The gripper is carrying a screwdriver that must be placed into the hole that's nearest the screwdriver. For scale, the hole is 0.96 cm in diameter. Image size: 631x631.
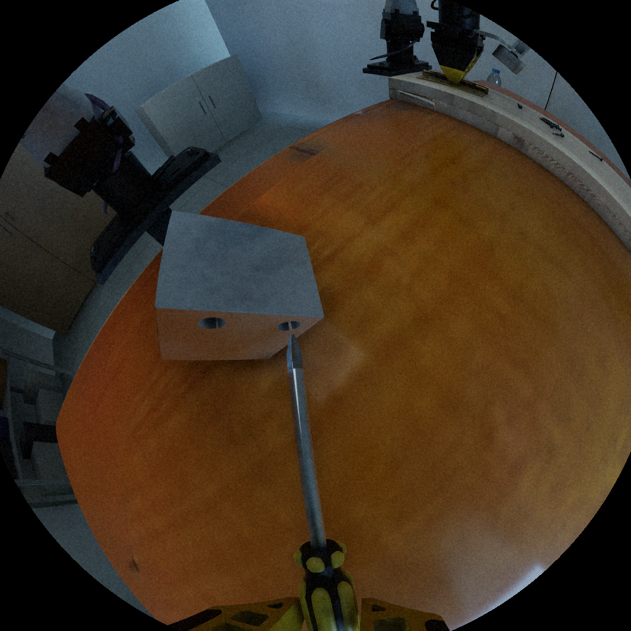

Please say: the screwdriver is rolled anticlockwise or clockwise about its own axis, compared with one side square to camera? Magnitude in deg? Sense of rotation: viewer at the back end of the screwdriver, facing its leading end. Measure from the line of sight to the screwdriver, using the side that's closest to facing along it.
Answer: Hard to tell from this view: probably between 46 degrees clockwise and 15 degrees clockwise. A closer look or another angle would help.

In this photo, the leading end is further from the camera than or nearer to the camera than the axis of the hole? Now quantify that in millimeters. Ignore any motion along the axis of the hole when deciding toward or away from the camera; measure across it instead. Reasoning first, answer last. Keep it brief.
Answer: Leading end at (292, 334), hole at (288, 326)
Gap along the axis ≈ 5.7 mm
Pushed straight in, it lands at (289, 320)
Its miss has a component of 5.0 px nearer to the camera
Scale that way ≈ 0.95 px/mm
Offset = 5.0 / 0.95 = 5.3 mm
=> nearer, 5.3 mm

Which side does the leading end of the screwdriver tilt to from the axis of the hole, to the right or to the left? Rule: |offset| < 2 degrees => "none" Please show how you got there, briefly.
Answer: Leading end at (292, 334)
50 mm back along its center line: (308, 473)
If it were straight, that would be at (320, 471)
The difference has a component of 13.0 px to the left
At about 2.99 px/mm, that's 13.0 / 2.99 = 4.3 mm
Its back end leans asin(4.3 / 50) = 5° that way, so its leading end points to the right
=> right

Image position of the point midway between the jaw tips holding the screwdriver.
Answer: (332, 604)

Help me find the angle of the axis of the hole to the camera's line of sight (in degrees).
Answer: 69 degrees

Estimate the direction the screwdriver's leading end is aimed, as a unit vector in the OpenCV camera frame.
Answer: [-0.12, -0.92, 0.38]

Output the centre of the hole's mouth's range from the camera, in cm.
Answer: 9.4 cm

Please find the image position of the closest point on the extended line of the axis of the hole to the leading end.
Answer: (291, 339)

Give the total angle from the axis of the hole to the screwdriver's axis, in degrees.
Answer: 5 degrees
